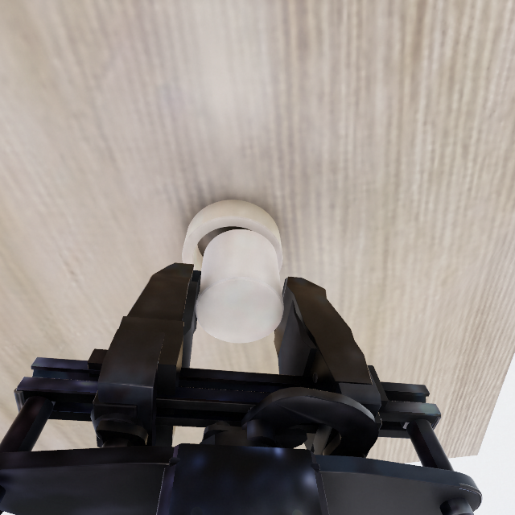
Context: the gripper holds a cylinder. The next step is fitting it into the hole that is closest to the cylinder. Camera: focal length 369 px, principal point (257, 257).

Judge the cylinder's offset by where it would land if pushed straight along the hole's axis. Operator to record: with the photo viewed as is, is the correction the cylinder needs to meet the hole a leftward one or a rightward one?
Leftward

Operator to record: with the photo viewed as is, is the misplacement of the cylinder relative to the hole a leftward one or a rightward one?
Rightward

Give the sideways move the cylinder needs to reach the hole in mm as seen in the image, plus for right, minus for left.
-3 mm

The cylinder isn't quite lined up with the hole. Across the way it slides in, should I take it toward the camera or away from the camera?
away
